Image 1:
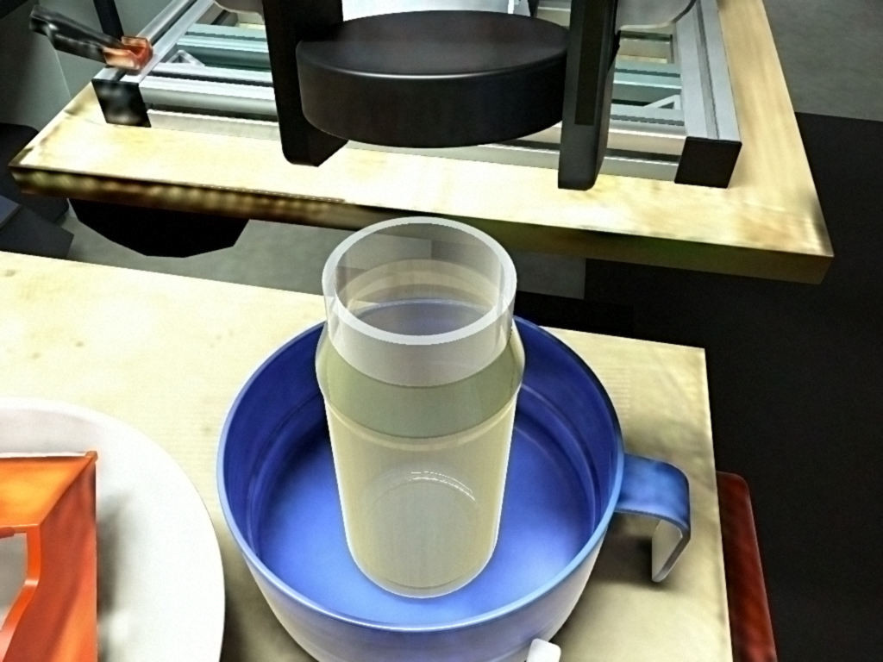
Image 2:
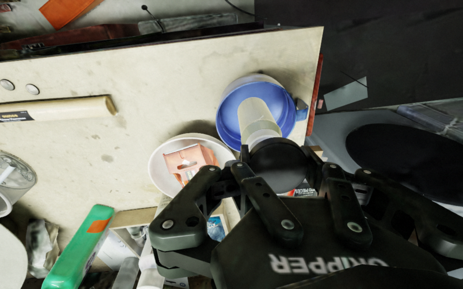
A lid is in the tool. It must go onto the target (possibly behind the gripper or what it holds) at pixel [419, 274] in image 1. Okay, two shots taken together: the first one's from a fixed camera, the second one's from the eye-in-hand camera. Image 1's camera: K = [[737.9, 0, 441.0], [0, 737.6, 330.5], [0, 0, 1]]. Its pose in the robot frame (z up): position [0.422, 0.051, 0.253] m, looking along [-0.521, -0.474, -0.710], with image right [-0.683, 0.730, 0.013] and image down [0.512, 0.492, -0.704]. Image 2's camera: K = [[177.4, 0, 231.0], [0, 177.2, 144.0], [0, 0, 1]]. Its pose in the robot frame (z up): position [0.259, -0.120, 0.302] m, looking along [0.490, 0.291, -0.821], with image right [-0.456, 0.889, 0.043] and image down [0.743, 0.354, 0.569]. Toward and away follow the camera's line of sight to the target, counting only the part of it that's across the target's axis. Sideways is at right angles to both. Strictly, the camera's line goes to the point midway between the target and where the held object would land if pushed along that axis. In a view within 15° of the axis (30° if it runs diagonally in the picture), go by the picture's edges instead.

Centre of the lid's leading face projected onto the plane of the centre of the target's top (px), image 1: (436, 242)
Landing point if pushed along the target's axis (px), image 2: (267, 142)
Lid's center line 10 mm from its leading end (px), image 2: (277, 169)

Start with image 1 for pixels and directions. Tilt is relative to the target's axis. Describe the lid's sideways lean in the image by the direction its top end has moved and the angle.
Left, 2°

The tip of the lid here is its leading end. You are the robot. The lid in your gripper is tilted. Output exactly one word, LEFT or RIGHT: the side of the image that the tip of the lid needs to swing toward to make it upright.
LEFT
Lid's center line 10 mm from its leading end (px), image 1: (436, 45)
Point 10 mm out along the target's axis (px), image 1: (419, 236)
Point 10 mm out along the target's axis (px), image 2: (267, 156)
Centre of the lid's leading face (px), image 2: (275, 163)
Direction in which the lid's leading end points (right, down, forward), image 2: [0.05, -0.41, 0.91]
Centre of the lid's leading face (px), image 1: (438, 101)

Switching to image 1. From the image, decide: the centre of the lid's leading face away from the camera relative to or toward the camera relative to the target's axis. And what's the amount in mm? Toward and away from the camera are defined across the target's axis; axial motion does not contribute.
11 mm away
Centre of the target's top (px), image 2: (265, 151)

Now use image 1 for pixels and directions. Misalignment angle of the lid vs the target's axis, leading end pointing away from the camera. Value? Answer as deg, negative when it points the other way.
-11
